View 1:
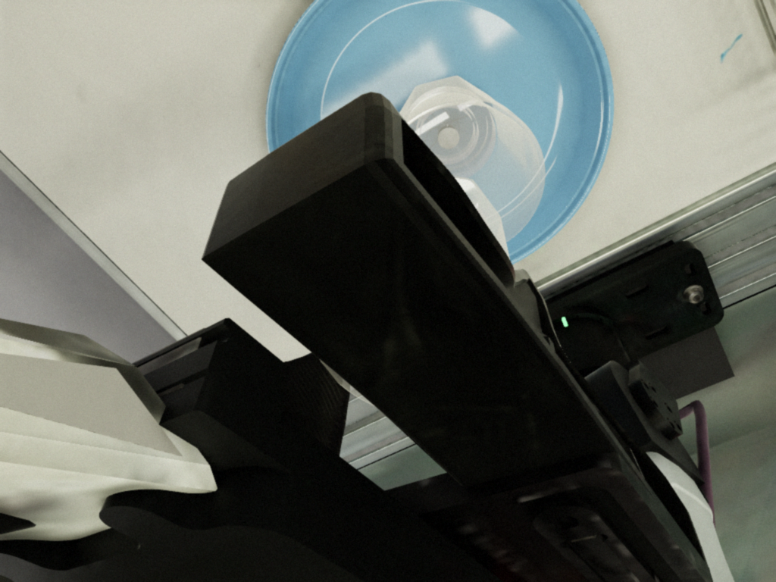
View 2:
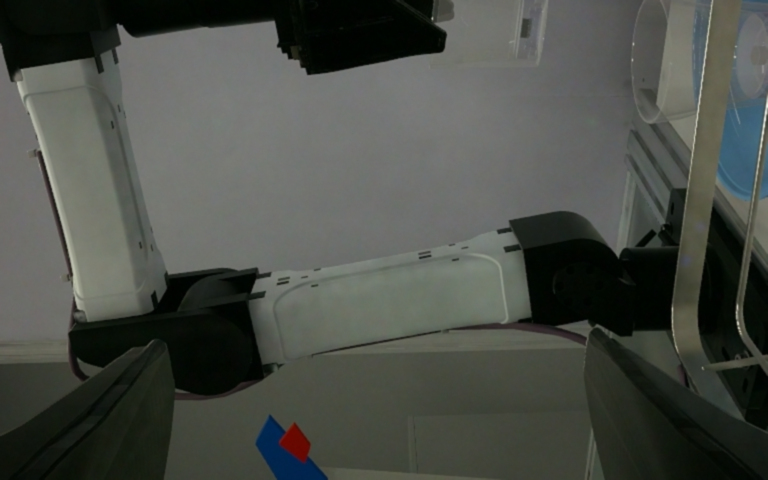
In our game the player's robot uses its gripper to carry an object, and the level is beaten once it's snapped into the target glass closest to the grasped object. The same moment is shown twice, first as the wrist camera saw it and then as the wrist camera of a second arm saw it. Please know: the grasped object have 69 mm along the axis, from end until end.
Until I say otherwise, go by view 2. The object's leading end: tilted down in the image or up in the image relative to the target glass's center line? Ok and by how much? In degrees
down, 7°
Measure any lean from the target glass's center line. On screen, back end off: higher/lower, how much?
Higher, 7°
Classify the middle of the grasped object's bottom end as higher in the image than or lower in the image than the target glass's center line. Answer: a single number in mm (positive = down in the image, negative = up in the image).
-20.1
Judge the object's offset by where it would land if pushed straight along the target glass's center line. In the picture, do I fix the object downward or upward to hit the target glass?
Fix it downward in the picture.
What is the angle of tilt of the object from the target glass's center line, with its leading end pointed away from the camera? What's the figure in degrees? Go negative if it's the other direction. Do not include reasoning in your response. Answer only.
-7
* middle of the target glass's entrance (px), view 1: [460, 185]
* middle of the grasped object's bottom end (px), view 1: [438, 226]
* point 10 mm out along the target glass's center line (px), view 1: [462, 193]
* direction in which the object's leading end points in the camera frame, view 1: [0.17, -0.55, 0.81]
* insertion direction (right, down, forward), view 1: [0.00, -0.55, 0.84]
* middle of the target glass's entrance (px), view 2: [649, 59]
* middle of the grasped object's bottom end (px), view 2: [543, 29]
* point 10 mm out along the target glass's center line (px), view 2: [634, 59]
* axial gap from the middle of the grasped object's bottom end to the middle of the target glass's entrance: 68.0 mm
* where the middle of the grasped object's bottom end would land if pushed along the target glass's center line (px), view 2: [650, 26]
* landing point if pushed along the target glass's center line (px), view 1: [428, 160]
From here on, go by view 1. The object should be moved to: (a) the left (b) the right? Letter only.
b
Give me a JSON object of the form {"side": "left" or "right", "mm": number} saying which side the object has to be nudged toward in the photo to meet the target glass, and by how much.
{"side": "right", "mm": 12.3}
